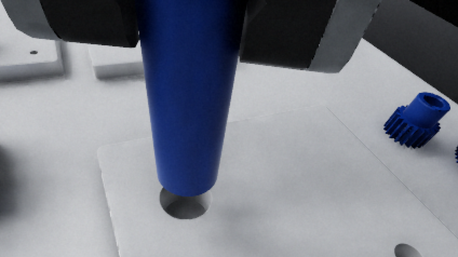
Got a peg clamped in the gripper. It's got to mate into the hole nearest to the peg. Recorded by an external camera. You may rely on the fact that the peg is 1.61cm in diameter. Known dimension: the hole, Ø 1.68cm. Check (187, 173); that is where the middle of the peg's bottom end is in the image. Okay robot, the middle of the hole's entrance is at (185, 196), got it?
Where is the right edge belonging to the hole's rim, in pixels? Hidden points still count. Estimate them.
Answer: (211, 197)
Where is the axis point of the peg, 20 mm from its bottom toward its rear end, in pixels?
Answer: (189, 110)
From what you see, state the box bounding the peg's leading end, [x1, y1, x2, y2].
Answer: [157, 151, 217, 197]
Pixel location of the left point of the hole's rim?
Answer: (159, 196)
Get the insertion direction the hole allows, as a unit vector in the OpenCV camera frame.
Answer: [-0.11, 0.58, 0.81]
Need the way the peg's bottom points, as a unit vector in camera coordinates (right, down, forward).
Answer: [-0.10, 0.58, 0.81]
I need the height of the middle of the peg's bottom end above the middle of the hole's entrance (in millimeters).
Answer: 16.1 mm
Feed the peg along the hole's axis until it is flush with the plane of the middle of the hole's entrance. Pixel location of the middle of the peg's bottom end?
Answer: (186, 205)
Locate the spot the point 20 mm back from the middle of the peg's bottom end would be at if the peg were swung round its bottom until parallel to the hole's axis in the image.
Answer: (190, 110)
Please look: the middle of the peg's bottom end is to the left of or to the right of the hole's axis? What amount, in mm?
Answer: right, 0.3 mm
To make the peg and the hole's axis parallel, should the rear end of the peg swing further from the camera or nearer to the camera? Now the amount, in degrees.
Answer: 0°
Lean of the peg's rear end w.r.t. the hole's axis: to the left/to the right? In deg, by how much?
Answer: 0°
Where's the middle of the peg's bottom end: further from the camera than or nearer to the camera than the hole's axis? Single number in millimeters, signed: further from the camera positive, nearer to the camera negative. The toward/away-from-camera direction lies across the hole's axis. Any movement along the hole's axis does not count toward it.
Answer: -3.3
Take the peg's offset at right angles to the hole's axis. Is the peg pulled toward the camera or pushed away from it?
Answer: pulled
